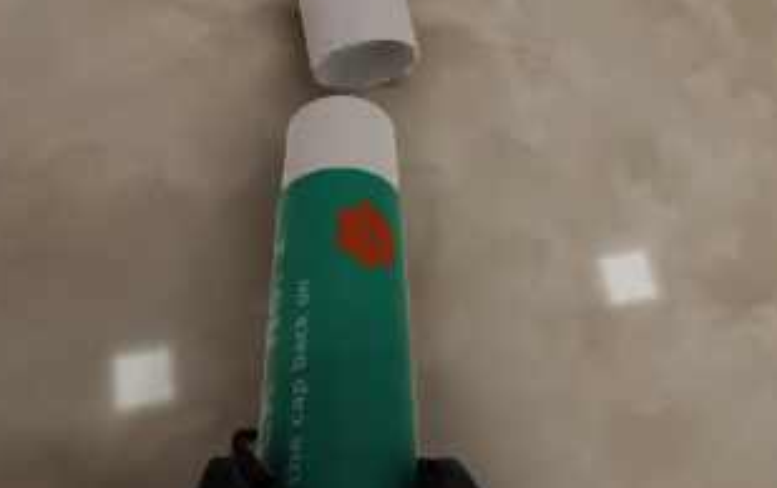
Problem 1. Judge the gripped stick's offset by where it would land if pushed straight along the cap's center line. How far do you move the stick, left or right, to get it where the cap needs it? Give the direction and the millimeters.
6.6 mm right
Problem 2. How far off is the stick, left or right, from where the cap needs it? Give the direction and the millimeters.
6.6 mm left
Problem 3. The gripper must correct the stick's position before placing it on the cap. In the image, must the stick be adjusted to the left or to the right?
To the right
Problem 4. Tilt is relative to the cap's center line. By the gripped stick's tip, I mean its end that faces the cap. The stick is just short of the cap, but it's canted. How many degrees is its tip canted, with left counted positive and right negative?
-8°
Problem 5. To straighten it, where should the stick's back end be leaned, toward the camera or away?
It should be leaned away from the camera.
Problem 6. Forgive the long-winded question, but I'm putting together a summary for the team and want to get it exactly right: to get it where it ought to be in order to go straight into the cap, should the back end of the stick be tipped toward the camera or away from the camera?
Away
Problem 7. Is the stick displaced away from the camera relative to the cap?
No
